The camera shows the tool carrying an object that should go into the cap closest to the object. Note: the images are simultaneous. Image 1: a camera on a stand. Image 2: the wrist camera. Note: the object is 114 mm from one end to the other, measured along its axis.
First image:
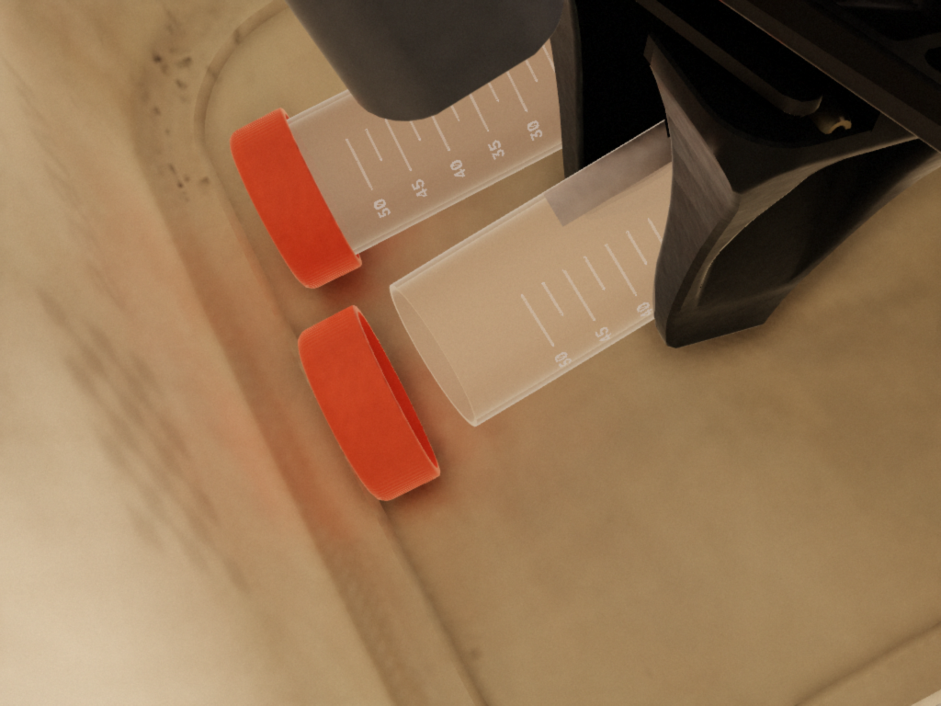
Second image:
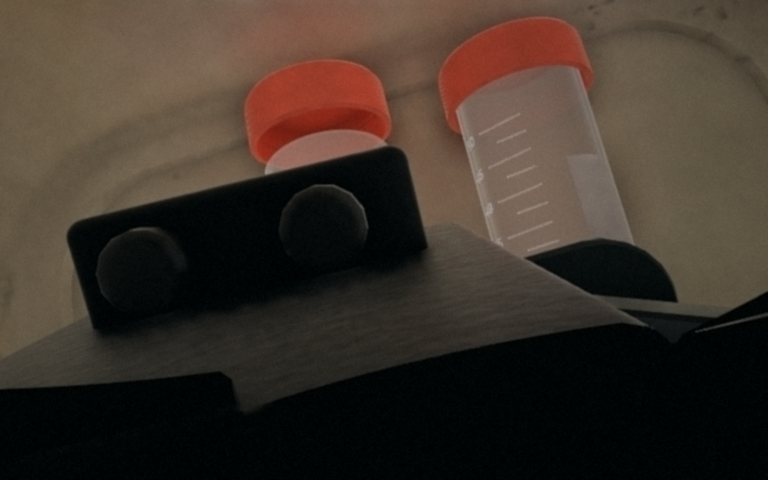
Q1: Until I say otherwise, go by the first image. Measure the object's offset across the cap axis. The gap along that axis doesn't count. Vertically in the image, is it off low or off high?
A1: High
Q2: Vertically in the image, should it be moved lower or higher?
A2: Lower
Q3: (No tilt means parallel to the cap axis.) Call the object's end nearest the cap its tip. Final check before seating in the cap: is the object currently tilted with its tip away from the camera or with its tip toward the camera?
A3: It is tilted with its tip 6° away from the camera.
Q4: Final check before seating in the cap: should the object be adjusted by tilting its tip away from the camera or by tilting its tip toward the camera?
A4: It should be adjusted by tilting its tip 6° toward the camera.
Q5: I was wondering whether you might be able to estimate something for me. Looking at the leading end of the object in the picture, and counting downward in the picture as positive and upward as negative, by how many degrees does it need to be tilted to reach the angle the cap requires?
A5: -4°
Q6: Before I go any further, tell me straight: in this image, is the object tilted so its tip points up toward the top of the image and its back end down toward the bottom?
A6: No
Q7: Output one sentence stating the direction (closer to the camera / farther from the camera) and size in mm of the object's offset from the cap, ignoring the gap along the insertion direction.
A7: The object is 3 mm closer to the camera.
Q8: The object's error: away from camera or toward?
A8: Toward the camera.
